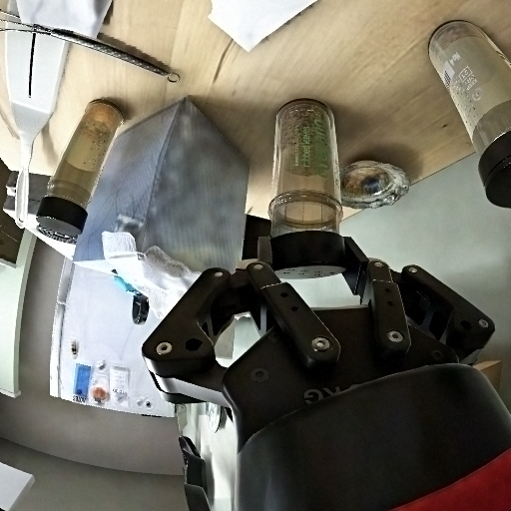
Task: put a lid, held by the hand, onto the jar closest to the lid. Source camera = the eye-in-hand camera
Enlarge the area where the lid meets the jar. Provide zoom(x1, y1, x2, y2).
zoom(220, 150, 360, 290)
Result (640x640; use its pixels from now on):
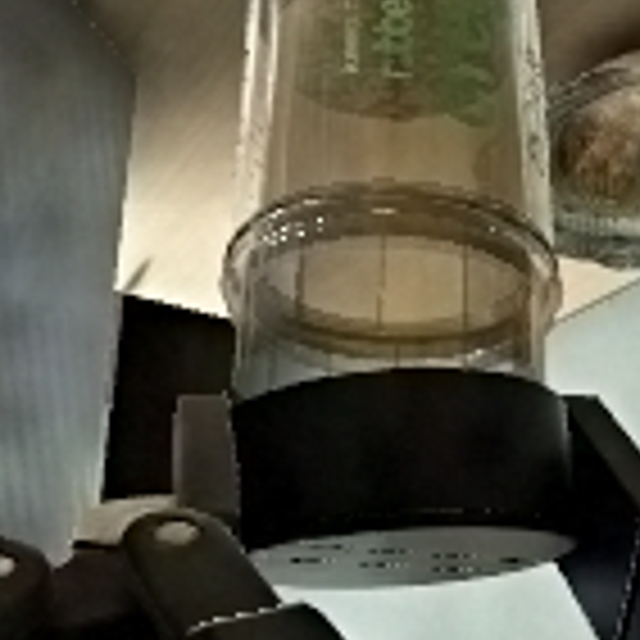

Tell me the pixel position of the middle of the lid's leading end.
(389, 424)

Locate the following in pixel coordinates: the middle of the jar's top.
(388, 391)

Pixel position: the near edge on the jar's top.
(390, 328)

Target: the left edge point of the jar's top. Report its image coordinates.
(232, 386)

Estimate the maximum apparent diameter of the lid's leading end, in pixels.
353 px

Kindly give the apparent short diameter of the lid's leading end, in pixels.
99 px

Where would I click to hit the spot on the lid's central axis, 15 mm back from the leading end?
(396, 528)

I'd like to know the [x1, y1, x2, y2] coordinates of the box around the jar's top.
[233, 330, 545, 440]

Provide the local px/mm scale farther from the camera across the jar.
2.5

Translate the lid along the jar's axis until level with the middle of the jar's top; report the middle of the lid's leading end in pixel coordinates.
(390, 401)

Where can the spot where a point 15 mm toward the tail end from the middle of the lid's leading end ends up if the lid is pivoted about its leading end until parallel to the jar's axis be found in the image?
(384, 528)

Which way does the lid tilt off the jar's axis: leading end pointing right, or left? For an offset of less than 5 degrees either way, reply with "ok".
left

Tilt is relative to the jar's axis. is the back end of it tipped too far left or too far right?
right

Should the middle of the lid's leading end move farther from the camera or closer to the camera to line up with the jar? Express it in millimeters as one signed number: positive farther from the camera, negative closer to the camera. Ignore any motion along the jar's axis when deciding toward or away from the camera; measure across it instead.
-4.0

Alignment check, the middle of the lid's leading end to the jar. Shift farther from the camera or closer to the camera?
closer

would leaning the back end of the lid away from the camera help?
no

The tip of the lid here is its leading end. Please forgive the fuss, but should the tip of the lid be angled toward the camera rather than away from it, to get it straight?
No
